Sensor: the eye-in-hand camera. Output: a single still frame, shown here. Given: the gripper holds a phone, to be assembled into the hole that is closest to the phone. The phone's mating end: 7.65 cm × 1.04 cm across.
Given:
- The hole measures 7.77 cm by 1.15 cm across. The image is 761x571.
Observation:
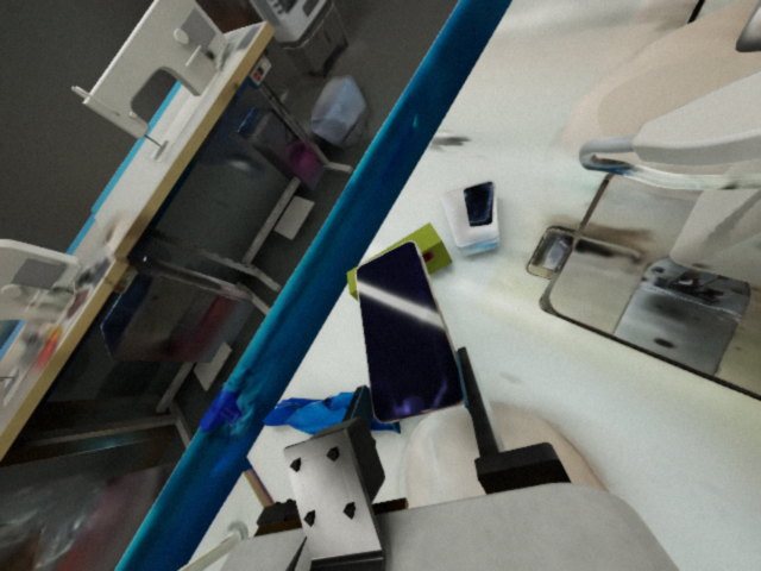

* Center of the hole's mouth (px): (402, 271)
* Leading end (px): (384, 255)
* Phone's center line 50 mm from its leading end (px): (393, 292)
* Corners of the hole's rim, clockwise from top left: (372, 284), (428, 251), (432, 258), (377, 289)
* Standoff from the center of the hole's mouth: 4.5 mm
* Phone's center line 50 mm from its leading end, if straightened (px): (394, 286)
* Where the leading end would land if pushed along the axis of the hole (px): (383, 253)
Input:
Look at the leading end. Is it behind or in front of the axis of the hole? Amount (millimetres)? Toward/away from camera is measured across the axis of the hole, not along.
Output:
In front, 35.5 mm
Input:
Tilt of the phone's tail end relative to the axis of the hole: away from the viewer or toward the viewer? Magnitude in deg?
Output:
Away, 10°
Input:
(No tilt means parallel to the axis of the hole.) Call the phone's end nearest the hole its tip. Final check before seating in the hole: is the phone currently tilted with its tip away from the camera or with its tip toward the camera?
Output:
It is tilted with its tip 10° toward the camera.
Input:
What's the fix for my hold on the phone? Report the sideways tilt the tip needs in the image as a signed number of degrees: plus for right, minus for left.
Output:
-4°
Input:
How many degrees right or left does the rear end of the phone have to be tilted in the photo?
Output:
4° right.
